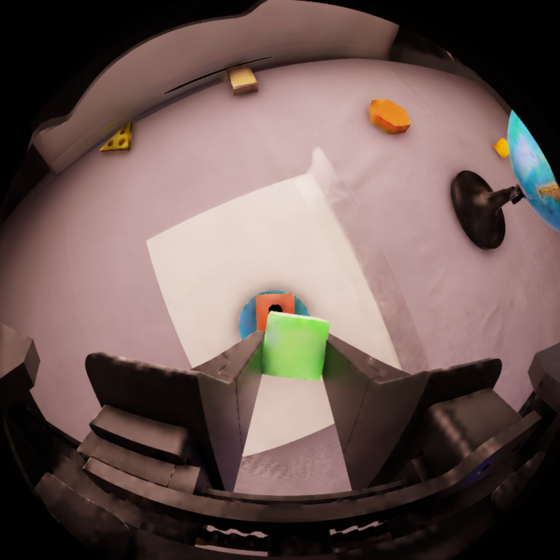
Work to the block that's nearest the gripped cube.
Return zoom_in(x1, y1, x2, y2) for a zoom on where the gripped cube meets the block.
zoom_in(200, 270, 350, 420)
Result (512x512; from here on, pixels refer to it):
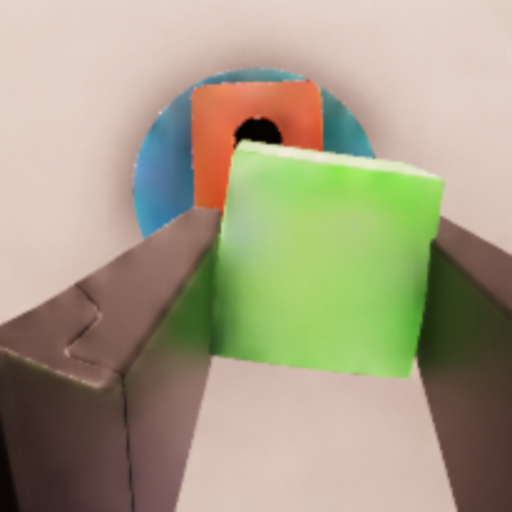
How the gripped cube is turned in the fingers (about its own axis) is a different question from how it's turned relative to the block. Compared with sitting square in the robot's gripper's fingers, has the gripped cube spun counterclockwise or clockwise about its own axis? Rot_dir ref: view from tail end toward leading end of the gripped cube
Clockwise
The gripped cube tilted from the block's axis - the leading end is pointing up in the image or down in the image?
Up
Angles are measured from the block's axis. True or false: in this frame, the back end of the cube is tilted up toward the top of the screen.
False
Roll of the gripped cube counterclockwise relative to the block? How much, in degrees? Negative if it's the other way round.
-11
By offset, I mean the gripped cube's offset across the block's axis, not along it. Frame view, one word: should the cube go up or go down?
up
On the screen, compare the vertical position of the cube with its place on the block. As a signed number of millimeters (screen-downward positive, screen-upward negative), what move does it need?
-4.4 mm
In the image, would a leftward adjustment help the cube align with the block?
Yes
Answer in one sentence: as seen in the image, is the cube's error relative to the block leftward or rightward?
Its error is rightward.
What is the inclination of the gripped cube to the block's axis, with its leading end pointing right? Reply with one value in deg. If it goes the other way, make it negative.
1
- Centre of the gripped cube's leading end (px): (311, 235)
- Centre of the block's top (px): (259, 192)
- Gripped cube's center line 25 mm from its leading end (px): (323, 267)
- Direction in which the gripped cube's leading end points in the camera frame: [-0.01, 0.09, 1.00]
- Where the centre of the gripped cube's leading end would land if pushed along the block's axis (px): (300, 214)
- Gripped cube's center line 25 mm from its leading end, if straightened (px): (325, 261)
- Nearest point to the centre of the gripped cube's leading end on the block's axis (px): (260, 208)
